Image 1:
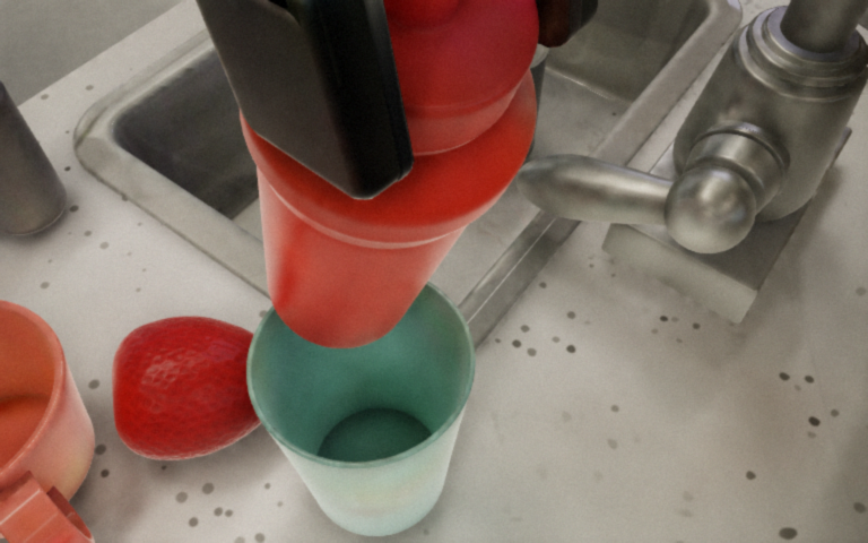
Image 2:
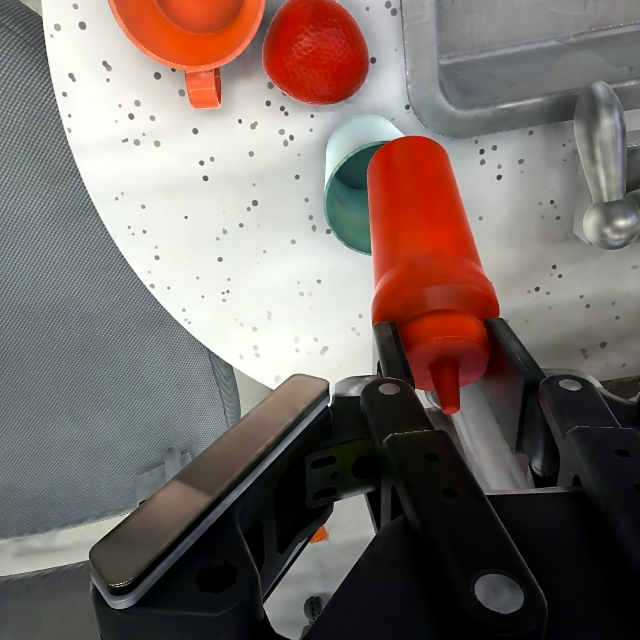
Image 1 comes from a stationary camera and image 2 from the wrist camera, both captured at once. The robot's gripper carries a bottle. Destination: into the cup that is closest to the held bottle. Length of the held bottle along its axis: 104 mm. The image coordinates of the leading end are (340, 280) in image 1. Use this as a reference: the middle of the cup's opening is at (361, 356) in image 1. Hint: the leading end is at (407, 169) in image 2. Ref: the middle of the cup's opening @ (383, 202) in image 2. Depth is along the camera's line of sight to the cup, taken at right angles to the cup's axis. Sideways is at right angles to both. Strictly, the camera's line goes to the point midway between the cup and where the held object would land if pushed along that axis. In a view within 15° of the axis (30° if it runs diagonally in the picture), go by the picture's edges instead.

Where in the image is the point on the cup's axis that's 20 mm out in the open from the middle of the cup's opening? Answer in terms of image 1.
(353, 305)
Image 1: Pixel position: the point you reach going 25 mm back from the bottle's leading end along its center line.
(352, 236)
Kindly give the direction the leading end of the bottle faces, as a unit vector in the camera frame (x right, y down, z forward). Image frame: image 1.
[-0.21, 0.34, 0.92]
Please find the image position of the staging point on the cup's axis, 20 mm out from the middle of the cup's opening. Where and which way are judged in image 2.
(391, 221)
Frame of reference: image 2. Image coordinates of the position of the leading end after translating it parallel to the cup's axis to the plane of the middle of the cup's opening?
(405, 165)
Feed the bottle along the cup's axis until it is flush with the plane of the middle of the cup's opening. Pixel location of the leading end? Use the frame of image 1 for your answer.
(343, 294)
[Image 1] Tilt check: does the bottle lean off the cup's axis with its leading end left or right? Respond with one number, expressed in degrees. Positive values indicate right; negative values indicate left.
-8
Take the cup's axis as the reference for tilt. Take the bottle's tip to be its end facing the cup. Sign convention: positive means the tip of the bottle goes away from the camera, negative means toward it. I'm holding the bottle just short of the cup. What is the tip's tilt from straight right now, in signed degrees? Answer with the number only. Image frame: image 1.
17
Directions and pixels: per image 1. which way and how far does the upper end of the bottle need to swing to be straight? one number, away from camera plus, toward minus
+17°
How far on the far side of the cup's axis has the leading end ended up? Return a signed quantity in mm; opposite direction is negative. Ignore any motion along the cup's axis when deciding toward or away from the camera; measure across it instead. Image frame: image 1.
16
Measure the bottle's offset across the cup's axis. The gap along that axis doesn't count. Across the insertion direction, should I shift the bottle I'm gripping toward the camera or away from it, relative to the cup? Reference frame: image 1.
I should shift it toward the camera.
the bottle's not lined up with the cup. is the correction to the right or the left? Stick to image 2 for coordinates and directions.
to the left
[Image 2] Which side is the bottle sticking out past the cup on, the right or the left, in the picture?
right
